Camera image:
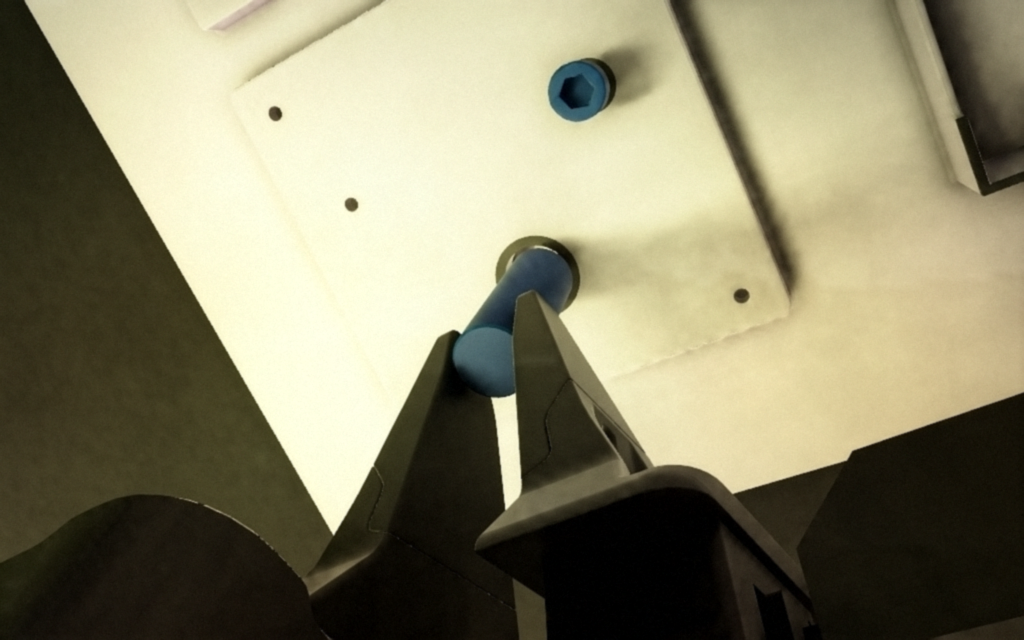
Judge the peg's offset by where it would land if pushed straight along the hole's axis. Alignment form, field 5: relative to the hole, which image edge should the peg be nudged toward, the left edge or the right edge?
Left edge

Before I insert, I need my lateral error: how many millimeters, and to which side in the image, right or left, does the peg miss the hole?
2 mm, right

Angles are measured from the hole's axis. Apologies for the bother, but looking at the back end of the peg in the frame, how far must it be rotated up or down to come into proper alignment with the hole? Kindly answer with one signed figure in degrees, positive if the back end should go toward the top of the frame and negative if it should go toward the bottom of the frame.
+3.8°

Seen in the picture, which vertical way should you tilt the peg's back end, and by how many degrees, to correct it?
Up, 3.8°

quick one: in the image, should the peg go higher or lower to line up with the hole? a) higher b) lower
b

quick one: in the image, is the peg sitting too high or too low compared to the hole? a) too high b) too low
a

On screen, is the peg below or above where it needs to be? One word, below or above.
above
